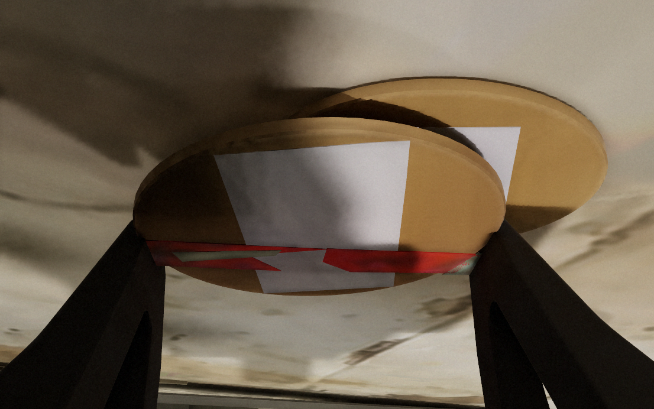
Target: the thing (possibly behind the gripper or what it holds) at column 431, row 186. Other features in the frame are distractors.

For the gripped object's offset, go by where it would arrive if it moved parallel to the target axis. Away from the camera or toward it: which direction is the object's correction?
Away from the camera.
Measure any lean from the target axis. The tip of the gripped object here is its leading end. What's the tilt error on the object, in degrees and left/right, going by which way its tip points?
5° left
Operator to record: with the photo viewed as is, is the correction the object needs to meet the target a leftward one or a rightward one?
Rightward
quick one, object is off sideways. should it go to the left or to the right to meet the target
to the right
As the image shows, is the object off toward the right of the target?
No
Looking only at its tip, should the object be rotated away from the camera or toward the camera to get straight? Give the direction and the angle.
Toward the camera, 4°
